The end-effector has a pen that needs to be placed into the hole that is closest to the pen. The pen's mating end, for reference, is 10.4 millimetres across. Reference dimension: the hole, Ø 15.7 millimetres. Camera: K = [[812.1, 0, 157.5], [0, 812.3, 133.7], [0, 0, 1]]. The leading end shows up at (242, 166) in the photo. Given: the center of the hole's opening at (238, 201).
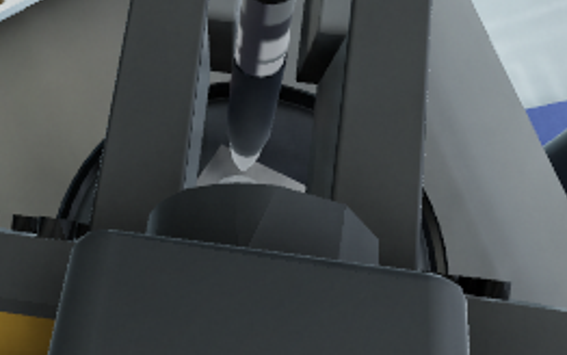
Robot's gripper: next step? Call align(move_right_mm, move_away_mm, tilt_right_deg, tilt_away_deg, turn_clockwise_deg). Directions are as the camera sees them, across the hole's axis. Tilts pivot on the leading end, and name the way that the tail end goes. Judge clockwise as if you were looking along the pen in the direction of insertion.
align(0.3, -6.0, 0, 7, 0)
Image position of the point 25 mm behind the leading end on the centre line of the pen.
(249, 120)
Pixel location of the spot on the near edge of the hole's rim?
(235, 228)
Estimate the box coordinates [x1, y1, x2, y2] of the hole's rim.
[208, 175, 269, 228]
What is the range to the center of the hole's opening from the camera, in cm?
21.4 cm
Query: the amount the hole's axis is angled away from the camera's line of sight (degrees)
30
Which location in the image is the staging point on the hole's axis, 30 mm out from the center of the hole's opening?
(248, 136)
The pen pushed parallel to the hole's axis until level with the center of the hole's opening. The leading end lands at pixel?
(240, 181)
